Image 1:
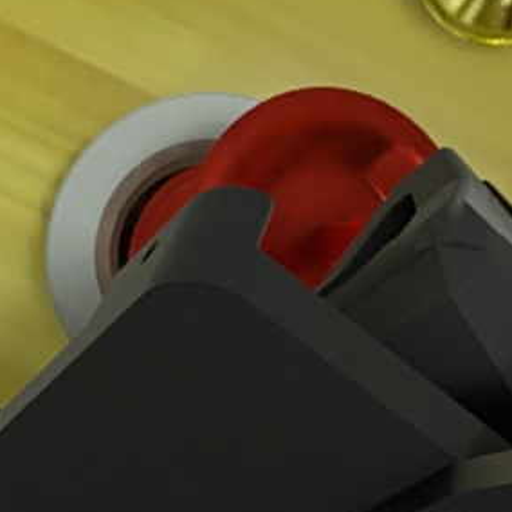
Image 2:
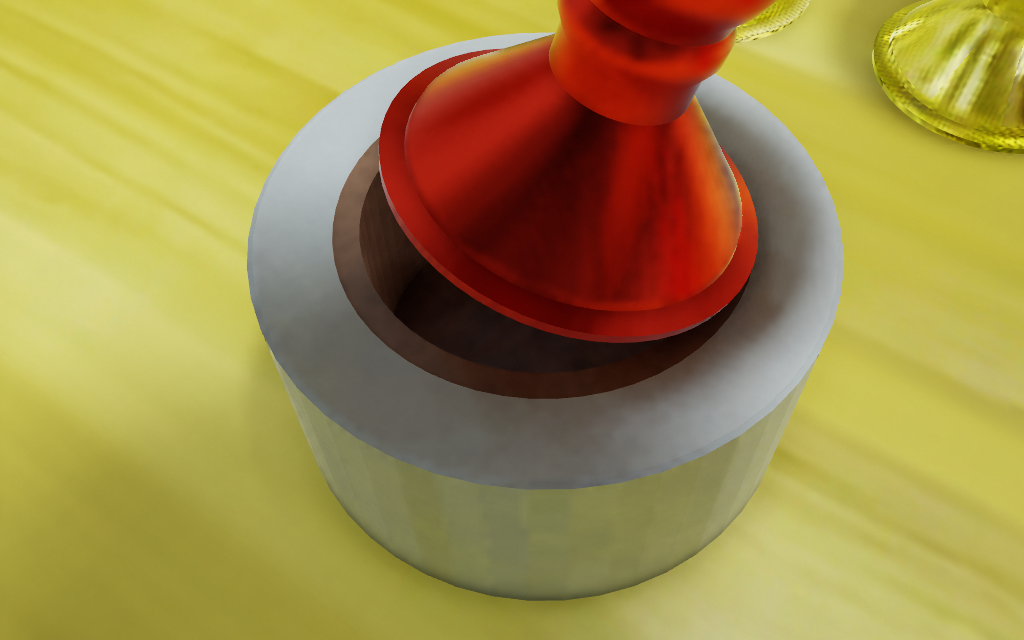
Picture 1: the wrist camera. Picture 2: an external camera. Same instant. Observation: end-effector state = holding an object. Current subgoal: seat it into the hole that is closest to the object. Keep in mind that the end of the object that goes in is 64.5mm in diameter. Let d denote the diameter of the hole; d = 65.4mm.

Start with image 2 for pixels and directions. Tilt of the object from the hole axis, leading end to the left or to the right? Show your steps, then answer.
Leading end at (571, 184)
30 mm back along its center line: (638, 34)
If it were straight, that would be at (579, 34)
The difference has a component of 59.7 px to the right
At about 7.17 px/mm, that's 59.7 / 7.17 = 8.3 mm
Its back end leans asin(8.3 / 30) = 16° that way, so its leading end points to the left
Answer: left
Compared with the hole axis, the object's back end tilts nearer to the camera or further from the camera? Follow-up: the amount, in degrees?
3 deg further
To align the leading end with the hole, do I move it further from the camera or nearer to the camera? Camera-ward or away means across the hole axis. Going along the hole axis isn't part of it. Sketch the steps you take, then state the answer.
Leading end at (571, 184), hole at (542, 217)
Gap along the axis ≈ 12.3 mm
Pushed straight in, it lands at (569, 233)
Its miss has a component of 15.4 px nearer to the camera
Scale that way ≈ 4.27 px/mm
Offset = 15.4 / 4.27 = 3.6 mm
Answer: further
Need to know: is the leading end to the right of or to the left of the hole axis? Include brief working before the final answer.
Leading end at (571, 184), hole at (542, 217)
Gap along the axis ≈ 12.3 mm
Pushed straight in, it lands at (569, 233)
Its miss has a component of 27.2 px to the right
Scale that way ≈ 5.64 px/mm
Offset = 27.2 / 5.64 = 4.8 mm
Answer: right
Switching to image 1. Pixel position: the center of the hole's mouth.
(213, 255)
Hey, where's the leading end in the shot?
(231, 265)
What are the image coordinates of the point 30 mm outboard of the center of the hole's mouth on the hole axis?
(217, 256)
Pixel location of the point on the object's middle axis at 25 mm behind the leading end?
(261, 259)
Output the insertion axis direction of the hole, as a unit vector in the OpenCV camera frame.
[-0.12, 0.00, 0.99]
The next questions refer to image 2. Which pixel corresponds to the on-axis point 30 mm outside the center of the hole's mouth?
(544, 85)
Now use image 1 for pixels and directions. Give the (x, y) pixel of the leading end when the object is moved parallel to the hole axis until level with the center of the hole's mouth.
(229, 265)
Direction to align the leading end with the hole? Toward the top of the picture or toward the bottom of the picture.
up
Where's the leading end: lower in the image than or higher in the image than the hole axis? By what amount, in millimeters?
3.1 mm lower
